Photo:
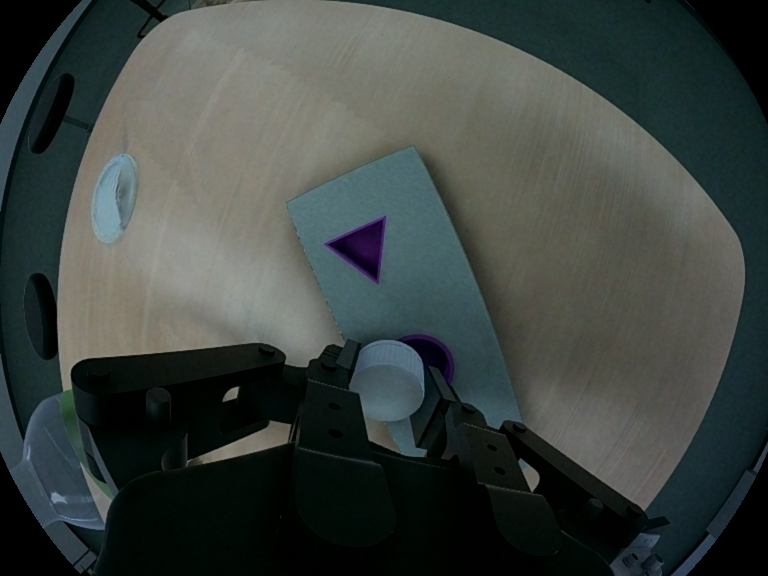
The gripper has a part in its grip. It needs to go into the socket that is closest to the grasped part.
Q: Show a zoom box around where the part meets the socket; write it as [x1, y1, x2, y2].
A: [280, 270, 470, 460]
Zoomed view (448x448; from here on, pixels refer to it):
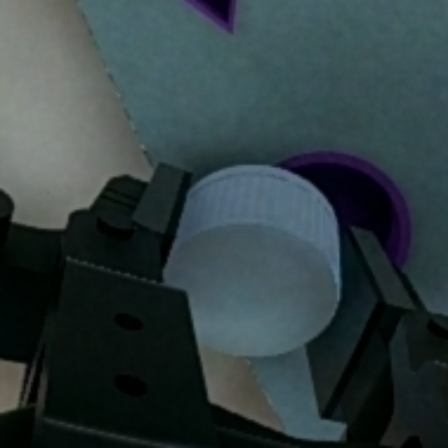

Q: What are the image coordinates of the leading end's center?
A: (255, 235)

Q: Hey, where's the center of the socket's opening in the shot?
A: (322, 238)

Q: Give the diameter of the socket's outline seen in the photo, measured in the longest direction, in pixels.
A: 159

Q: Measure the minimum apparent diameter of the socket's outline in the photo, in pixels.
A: 145

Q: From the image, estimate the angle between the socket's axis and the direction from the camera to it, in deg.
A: 22

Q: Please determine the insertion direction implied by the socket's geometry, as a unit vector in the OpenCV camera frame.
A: [0.05, -0.08, 1.00]

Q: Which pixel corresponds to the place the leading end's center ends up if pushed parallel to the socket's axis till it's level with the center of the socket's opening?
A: (257, 216)

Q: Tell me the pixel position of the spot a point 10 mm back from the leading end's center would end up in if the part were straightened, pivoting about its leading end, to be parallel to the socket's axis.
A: (253, 256)

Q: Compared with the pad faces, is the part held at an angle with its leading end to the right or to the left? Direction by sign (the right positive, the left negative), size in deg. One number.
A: 0

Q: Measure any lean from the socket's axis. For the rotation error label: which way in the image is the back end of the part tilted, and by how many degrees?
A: Left, 3°

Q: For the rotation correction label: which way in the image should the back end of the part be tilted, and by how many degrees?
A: Right, 3°

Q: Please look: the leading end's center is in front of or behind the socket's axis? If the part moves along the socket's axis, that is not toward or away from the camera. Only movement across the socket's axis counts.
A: In front

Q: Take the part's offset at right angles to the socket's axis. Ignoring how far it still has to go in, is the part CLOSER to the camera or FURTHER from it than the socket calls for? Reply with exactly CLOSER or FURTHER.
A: CLOSER

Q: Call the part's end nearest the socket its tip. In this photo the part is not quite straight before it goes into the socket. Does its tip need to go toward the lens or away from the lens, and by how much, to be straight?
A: Away from the lens, 14°

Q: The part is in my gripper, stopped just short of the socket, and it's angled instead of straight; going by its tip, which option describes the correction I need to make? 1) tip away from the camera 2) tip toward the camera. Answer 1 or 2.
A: 1
